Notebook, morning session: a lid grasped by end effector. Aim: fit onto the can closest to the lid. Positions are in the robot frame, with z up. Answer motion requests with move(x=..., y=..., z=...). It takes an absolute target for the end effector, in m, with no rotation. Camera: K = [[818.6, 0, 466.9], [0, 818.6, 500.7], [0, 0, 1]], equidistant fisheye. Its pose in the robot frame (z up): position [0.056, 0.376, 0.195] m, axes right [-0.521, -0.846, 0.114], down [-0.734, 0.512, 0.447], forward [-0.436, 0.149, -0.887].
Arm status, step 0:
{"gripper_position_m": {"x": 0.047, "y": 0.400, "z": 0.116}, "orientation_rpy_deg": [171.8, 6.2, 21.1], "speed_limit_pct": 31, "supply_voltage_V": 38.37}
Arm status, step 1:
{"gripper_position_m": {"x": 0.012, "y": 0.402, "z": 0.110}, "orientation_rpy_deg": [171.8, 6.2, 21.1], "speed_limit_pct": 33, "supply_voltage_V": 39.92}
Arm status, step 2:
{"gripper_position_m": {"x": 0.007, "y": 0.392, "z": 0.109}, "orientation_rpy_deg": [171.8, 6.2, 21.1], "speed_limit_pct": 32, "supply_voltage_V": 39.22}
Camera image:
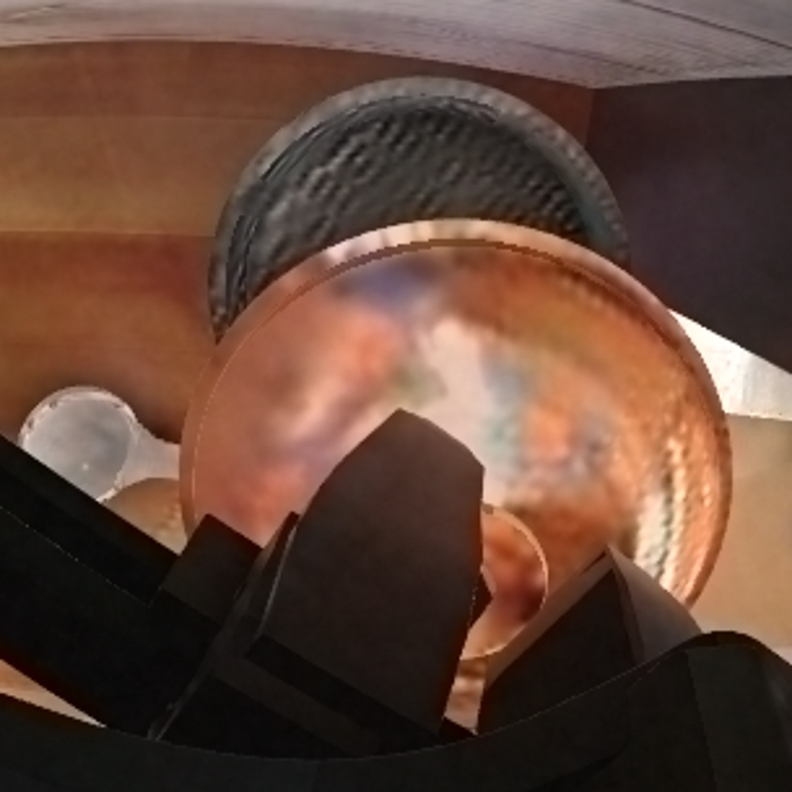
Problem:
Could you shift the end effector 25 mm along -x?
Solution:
move(x=-0.018, y=0.392, z=0.109)
